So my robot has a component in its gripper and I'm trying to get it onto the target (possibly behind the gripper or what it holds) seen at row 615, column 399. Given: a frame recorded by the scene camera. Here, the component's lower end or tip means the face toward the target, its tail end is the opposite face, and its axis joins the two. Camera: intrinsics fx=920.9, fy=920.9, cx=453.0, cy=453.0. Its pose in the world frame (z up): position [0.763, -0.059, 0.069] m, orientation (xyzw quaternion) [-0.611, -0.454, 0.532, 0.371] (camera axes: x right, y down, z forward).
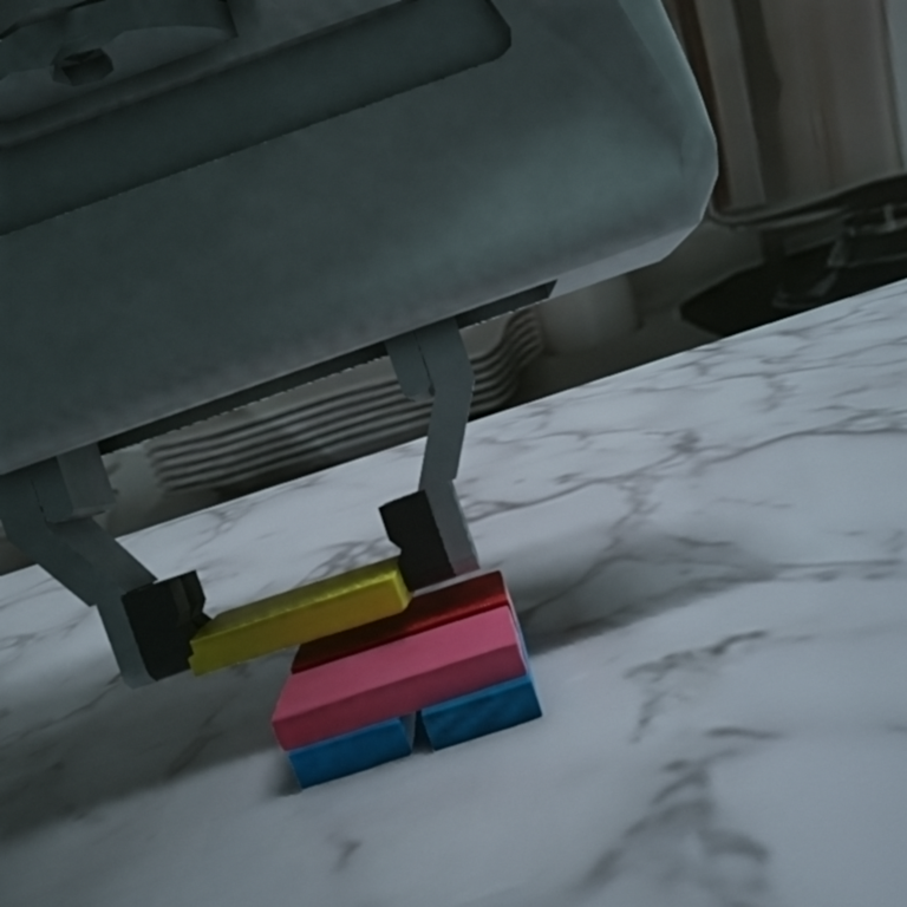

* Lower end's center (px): (311, 628)
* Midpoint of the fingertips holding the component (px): (313, 629)
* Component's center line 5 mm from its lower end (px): (302, 605)
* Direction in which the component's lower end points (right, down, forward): [0.33, 0.94, 0.09]
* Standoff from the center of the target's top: 3.3 mm
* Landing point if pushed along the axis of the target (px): (316, 643)
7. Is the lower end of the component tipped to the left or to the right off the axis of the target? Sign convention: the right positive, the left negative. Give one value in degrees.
0
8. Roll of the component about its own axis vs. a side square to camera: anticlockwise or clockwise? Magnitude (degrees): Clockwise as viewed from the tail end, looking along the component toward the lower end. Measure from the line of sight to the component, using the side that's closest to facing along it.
20 degrees clockwise
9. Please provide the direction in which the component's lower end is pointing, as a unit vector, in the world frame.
[0.06, 0.02, -1.00]
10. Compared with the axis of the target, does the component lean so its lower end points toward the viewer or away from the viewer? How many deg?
4 degrees toward
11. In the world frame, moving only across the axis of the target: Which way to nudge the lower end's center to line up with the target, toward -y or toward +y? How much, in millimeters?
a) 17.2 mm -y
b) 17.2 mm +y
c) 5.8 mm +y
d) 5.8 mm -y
b
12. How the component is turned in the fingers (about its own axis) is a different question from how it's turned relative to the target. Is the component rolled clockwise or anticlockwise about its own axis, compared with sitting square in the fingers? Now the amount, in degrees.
7 degrees clockwise
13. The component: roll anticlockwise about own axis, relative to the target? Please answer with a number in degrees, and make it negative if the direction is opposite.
-6
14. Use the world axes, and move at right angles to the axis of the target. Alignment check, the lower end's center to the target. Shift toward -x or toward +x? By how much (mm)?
0.7 mm -x
